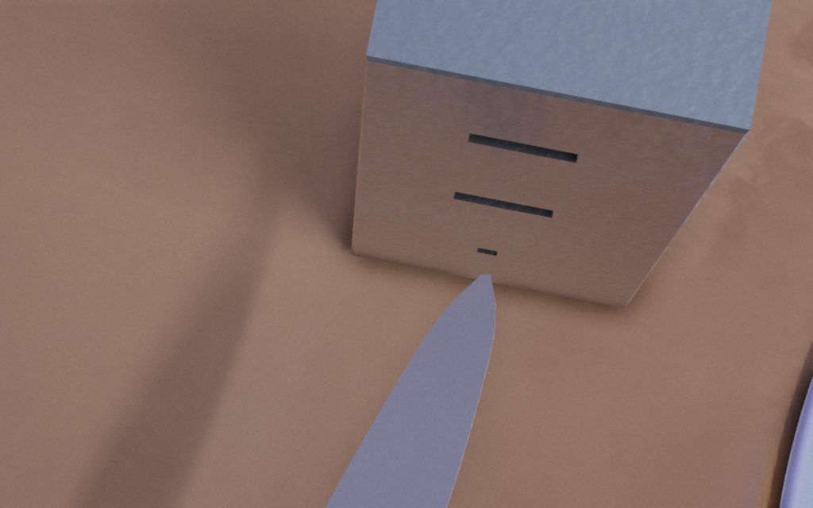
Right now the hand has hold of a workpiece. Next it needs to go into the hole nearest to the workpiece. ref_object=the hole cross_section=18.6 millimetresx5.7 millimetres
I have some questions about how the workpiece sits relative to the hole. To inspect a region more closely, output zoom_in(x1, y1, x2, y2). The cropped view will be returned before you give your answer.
zoom_in(333, 28, 813, 508)
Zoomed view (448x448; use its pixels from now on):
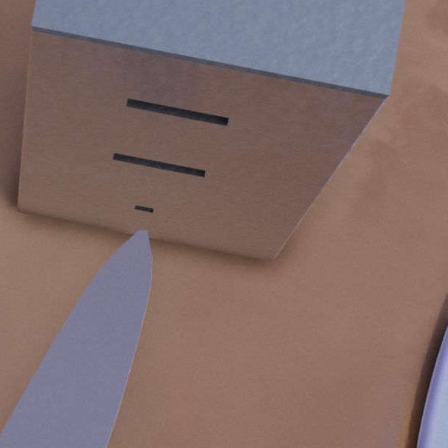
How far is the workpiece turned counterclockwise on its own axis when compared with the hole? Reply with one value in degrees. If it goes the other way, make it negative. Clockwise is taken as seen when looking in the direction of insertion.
+9
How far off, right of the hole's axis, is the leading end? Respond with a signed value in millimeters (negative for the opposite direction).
-0.5
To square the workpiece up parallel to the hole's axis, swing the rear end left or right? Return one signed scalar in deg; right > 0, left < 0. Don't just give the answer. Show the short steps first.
Leading end at (144, 230)
30 mm back along its center line: (85, 371)
If it were straight, that would be at (116, 382)
The difference has a component of 32.9 px left
At about 5.29 px/mm, that's 32.9 / 5.29 = 6.2 mm
Its rear end leans asin(6.2 / 30) = 12° that way, so its leading end points right
Answer: +12
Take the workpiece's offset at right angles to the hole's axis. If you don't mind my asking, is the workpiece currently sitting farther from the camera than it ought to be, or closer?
closer
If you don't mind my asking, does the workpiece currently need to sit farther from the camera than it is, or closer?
farther
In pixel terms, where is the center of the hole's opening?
(159, 165)
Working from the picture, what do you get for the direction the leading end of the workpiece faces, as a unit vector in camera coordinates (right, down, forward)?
[0.39, -0.89, 0.25]
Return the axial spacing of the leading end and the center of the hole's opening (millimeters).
15.6 mm
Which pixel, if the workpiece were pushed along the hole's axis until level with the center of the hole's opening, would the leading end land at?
(159, 152)
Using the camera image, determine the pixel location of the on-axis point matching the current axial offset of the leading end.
(145, 240)
